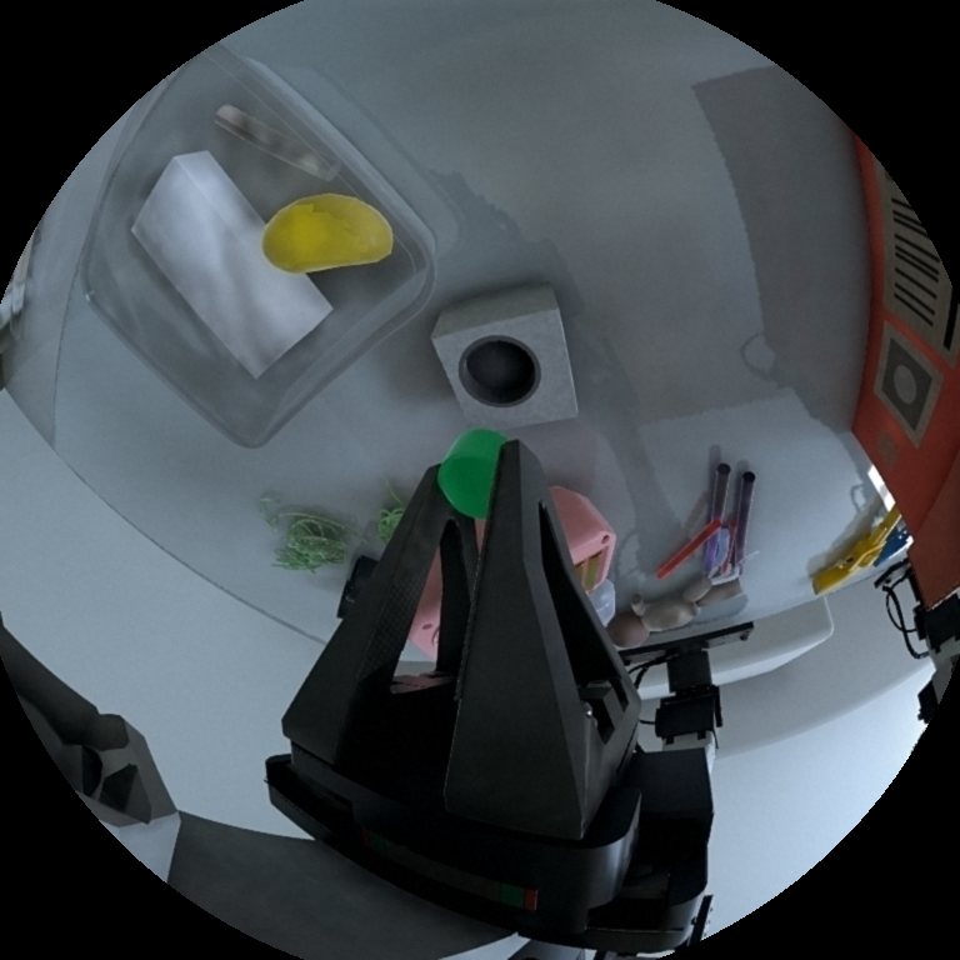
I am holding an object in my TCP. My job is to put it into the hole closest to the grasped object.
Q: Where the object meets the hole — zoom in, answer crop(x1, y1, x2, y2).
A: crop(380, 300, 650, 570)
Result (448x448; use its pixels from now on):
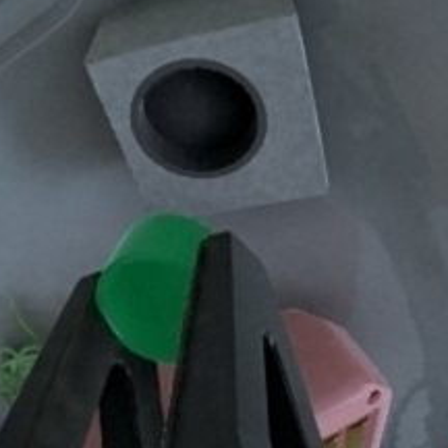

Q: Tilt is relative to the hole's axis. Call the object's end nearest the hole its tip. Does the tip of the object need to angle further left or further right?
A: Further left

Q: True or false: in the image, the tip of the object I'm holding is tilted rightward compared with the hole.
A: True

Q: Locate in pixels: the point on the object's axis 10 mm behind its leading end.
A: (161, 305)

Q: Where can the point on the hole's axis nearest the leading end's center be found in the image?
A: (192, 217)

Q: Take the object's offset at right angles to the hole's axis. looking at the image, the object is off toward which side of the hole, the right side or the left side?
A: the left side

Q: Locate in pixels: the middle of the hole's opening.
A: (198, 122)

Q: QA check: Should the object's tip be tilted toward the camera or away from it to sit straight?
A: The tip should be tilted 10.0° toward the camera.

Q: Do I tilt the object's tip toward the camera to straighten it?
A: Yes.

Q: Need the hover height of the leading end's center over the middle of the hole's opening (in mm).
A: 27.8 mm

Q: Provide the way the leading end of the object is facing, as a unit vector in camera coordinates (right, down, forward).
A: [0.26, -0.61, 0.75]

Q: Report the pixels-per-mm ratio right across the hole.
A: 5.2

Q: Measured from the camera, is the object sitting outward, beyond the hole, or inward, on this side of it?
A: Outward

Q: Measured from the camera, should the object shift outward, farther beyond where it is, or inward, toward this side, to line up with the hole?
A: Inward

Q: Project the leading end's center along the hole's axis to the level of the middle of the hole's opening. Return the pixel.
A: (185, 170)
